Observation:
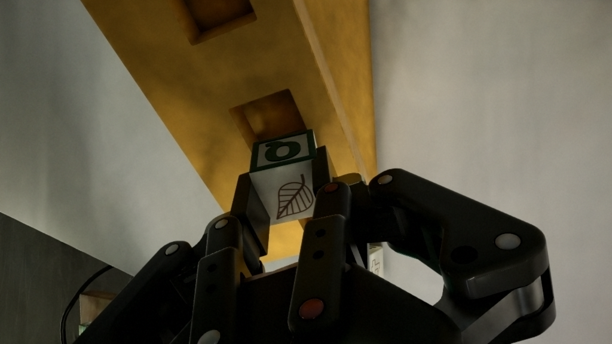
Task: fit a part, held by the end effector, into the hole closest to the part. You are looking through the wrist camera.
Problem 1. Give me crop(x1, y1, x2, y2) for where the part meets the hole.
crop(200, 20, 420, 240)
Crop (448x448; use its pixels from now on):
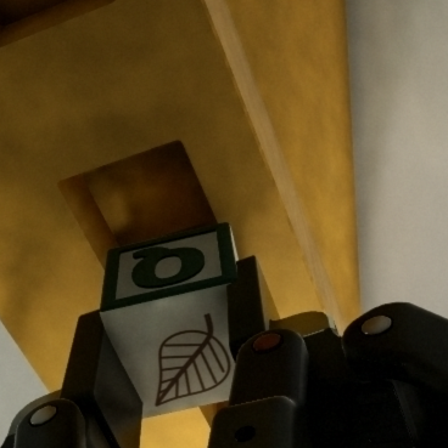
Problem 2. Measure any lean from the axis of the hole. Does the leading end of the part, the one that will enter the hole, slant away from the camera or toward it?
away
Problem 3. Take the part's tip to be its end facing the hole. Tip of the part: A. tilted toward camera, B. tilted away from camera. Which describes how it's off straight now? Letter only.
B
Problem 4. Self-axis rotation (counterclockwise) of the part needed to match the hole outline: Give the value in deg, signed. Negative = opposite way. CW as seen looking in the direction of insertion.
8
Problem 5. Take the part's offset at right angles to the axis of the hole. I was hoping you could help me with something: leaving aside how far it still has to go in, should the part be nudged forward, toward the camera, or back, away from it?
forward
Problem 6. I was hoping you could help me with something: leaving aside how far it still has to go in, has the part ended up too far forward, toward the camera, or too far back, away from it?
back
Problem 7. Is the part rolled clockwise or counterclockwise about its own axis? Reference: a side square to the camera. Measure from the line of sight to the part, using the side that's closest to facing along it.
counterclockwise
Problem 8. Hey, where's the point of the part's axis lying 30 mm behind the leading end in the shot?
[185, 353]
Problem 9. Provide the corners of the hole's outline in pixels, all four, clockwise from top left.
[54, 182], [180, 138], [230, 249], [113, 285]
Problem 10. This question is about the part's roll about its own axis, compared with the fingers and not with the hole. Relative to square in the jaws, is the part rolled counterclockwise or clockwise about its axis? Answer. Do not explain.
clockwise
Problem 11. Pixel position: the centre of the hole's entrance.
[144, 216]
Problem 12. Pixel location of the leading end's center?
[182, 287]
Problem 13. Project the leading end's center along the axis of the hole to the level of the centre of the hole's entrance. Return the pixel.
[185, 257]
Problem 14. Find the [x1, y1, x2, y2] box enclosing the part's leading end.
[105, 219, 254, 350]
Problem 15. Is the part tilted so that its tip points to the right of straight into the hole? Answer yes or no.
no
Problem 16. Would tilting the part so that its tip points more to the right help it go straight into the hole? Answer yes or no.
yes
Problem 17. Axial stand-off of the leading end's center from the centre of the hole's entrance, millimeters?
13.6 mm
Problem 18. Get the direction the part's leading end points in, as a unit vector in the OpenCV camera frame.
[-0.05, -0.50, 0.86]
